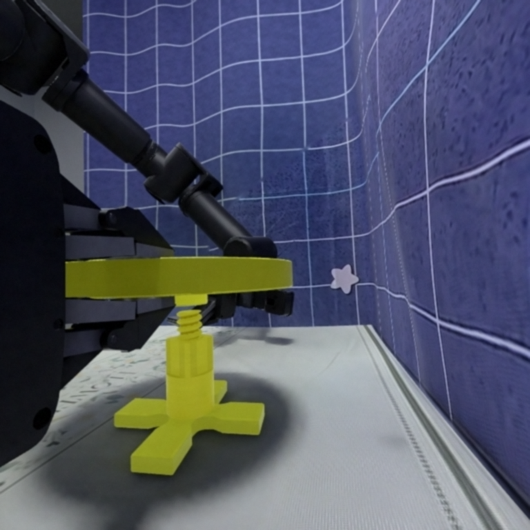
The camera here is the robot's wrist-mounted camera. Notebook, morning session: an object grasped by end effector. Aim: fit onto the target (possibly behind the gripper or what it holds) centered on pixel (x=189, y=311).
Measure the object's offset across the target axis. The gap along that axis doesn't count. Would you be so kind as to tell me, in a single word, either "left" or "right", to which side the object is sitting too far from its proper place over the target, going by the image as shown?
left
